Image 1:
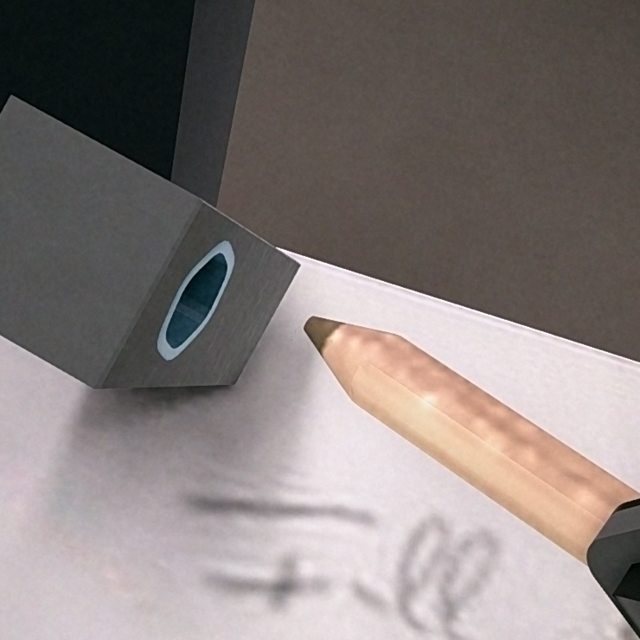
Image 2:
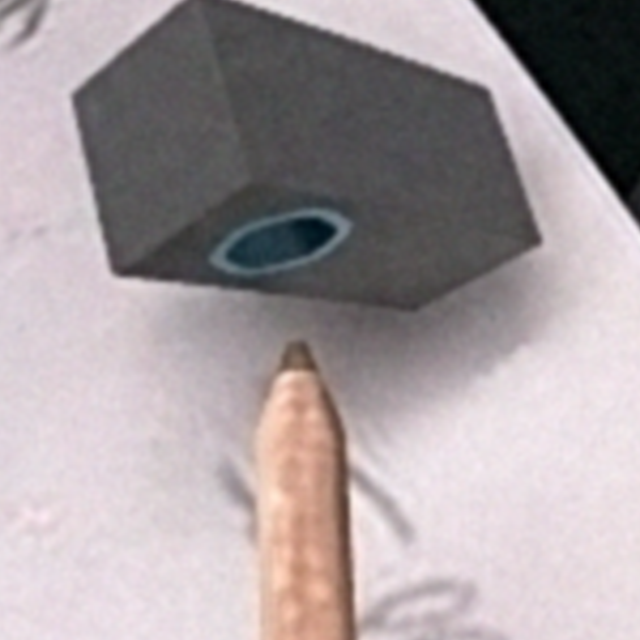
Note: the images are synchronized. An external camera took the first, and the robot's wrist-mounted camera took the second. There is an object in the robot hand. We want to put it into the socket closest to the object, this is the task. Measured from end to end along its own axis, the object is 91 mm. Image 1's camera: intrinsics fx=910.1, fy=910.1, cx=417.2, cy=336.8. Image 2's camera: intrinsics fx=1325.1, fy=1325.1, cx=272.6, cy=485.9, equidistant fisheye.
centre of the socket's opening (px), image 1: (197, 301)
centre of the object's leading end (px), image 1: (309, 323)
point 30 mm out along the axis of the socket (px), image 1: (361, 392)
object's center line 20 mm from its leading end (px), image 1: (417, 397)
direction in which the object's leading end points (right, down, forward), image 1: [-0.80, -0.52, 0.30]
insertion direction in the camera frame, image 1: [-0.87, -0.48, 0.08]
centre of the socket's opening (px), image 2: (281, 243)
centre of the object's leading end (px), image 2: (297, 344)
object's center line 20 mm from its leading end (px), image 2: (302, 484)
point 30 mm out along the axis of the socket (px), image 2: (334, 433)
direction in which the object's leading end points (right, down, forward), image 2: [-0.03, -0.95, 0.32]
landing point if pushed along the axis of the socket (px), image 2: (262, 217)
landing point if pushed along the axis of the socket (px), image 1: (196, 261)

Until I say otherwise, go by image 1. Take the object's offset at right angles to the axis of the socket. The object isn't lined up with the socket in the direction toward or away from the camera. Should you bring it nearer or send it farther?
Farther

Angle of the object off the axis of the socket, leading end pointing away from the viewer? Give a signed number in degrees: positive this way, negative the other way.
13

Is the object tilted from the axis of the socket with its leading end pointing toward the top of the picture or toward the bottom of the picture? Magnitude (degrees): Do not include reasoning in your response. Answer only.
up, 5 deg

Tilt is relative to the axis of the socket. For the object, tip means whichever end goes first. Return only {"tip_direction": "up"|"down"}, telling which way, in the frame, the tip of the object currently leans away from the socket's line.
{"tip_direction": "up"}

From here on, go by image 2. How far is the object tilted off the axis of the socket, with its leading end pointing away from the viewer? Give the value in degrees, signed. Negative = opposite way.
8

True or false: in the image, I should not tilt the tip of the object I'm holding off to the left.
False

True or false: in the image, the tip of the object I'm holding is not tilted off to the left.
True
